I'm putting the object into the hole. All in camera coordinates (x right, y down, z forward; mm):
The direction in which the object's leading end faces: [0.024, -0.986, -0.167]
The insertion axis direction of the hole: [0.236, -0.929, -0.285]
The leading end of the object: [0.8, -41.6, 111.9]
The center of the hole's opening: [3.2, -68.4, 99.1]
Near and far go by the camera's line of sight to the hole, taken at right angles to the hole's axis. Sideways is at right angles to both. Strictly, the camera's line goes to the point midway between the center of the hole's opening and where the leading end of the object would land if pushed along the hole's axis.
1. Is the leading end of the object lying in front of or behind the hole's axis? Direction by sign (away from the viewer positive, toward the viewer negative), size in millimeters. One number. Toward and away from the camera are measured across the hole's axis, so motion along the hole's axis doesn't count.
+4.3
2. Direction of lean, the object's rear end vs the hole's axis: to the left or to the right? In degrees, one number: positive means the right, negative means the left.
+12
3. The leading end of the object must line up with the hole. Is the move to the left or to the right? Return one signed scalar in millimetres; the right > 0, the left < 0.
-4.6
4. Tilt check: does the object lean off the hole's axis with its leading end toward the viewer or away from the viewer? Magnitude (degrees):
8° away
